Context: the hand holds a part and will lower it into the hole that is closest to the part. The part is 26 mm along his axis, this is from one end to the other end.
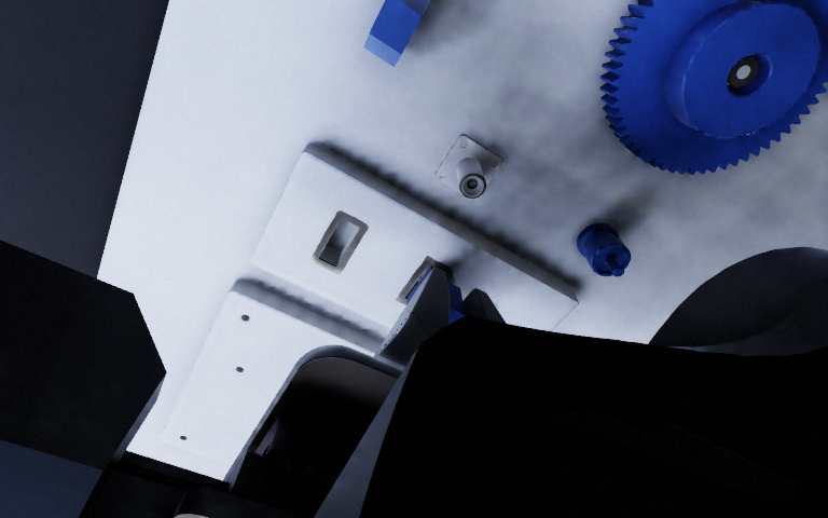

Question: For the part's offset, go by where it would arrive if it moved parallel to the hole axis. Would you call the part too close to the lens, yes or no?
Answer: Yes
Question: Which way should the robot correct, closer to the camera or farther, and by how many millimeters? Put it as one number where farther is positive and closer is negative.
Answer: +2.0 mm
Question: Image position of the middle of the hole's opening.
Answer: [427, 287]
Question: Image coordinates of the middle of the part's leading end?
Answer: [427, 286]
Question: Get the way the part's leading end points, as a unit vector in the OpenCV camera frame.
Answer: [-0.01, -0.48, 0.88]
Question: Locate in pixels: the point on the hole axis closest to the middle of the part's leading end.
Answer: [428, 290]
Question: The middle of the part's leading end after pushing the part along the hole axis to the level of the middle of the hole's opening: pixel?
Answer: [427, 282]
